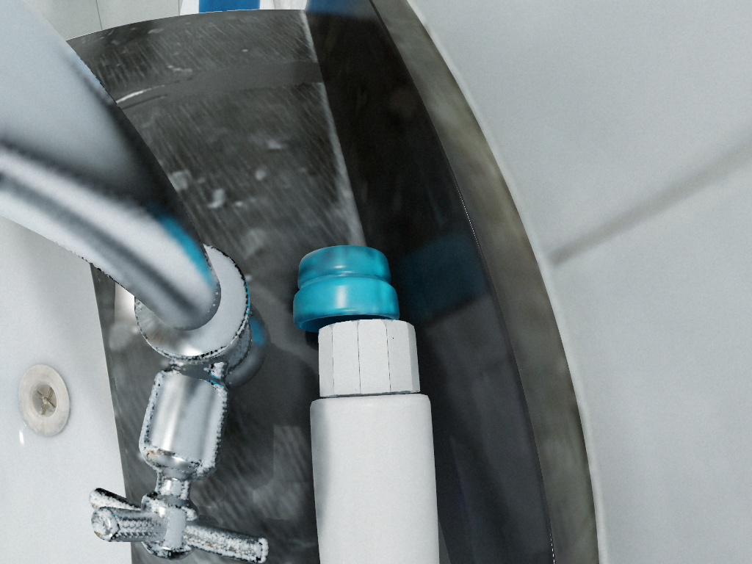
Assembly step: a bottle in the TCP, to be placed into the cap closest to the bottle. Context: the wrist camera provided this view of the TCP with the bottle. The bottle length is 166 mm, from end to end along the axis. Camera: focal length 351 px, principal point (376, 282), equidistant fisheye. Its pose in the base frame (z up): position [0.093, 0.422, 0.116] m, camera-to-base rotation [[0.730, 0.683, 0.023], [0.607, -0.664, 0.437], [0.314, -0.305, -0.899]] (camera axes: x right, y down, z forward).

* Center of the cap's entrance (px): (347, 324)
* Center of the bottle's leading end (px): (366, 330)
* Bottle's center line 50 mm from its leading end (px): (374, 475)
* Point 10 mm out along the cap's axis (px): (348, 351)
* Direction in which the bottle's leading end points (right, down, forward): [-0.06, -0.94, 0.35]
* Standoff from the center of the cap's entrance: 4.0 mm
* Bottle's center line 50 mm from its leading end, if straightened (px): (377, 473)
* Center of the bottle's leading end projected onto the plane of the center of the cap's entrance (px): (365, 319)
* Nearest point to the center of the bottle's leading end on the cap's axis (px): (347, 335)
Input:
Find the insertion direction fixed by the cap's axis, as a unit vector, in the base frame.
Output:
[-0.70, 0.71, 0.00]
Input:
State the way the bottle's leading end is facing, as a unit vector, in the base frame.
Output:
[-0.67, 0.74, -0.04]
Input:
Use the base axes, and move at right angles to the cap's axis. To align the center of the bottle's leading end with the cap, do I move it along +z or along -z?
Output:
-z
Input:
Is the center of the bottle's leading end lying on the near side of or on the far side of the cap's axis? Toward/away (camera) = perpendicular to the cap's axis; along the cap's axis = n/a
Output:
Near side
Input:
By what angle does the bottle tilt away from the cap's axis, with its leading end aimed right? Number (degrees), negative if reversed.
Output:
1
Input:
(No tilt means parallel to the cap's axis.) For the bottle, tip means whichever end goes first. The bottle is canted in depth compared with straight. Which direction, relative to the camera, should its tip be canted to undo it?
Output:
Toward the camera
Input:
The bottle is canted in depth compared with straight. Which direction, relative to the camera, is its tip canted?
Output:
Away from the camera
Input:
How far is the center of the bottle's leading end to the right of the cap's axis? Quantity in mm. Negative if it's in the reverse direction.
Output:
6.7
